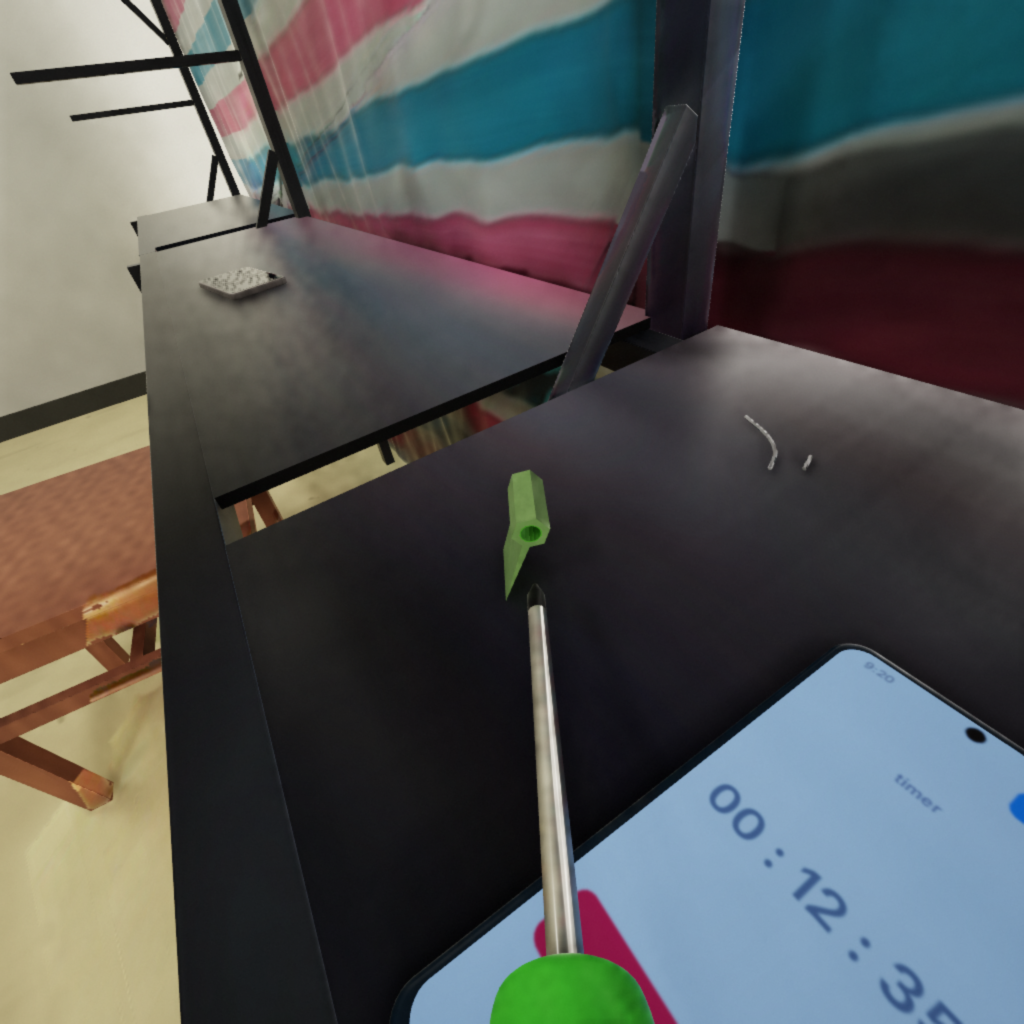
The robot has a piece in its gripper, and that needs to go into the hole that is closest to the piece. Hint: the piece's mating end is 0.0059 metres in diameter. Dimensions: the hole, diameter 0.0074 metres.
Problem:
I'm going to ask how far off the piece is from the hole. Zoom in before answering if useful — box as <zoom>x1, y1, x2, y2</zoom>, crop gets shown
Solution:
<zoom>480, 510, 650, 680</zoom>
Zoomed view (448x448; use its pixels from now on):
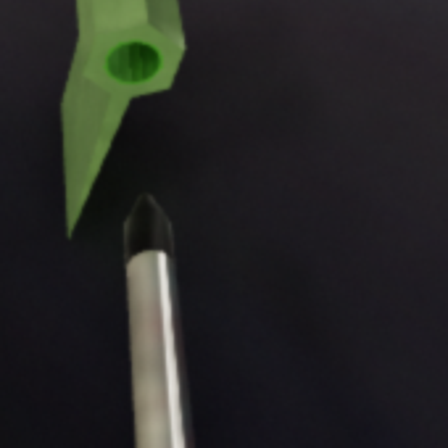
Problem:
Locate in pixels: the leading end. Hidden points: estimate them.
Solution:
(145, 197)
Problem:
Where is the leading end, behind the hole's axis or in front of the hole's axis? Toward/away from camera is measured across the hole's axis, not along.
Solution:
Behind
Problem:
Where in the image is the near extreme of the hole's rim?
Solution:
(131, 42)
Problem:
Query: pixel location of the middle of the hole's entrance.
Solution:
(133, 62)
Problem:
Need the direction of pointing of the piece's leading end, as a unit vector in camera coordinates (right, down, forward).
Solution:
[0.00, -0.41, 0.91]
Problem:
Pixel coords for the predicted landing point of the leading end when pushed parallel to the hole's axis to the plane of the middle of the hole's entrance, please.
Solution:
(133, 92)
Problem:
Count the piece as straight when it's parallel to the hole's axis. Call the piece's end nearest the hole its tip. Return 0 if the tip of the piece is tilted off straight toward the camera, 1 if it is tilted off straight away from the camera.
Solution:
1
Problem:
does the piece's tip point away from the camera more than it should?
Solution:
yes
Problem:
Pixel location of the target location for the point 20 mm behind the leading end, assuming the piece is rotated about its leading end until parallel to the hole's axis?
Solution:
(159, 324)
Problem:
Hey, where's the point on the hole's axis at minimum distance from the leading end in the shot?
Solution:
(145, 167)
